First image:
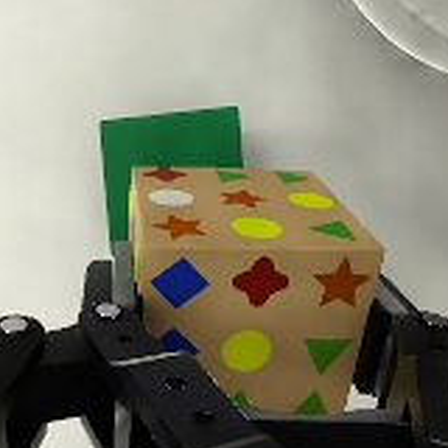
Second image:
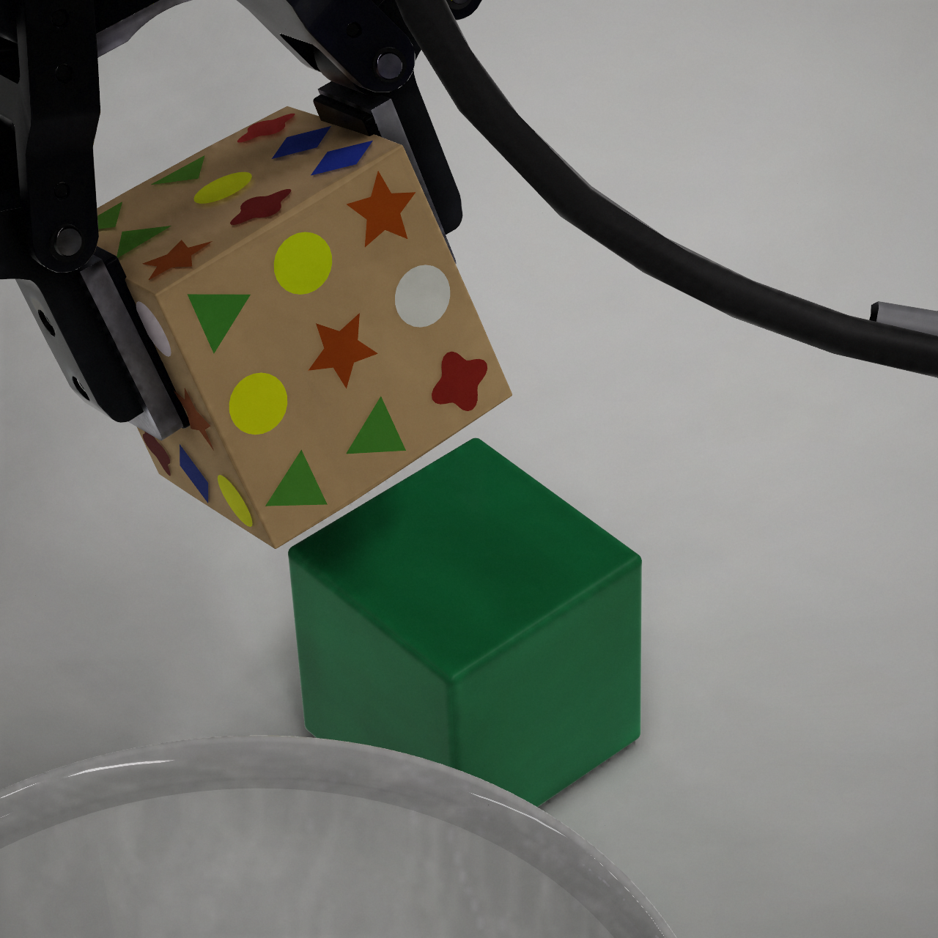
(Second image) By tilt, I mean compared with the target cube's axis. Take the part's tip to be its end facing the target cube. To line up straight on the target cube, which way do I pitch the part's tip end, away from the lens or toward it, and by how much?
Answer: Away from the lens, 16°
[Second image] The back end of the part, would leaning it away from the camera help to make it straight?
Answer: No
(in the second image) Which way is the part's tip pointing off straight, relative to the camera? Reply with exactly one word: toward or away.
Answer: toward
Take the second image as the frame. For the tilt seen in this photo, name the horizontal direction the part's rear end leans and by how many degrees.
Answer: Left, 18°
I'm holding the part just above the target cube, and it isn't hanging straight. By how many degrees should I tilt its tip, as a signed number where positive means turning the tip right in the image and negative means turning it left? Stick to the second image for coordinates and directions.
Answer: -18°
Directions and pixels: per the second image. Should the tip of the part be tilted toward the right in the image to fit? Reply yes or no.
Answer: no
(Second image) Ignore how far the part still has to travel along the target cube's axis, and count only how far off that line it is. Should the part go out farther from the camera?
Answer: No
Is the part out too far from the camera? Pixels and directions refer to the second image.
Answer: Yes
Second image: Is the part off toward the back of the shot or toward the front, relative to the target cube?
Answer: Toward the back
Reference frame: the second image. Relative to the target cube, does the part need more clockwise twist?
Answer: No.
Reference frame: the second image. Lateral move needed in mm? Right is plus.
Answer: 22.8 mm
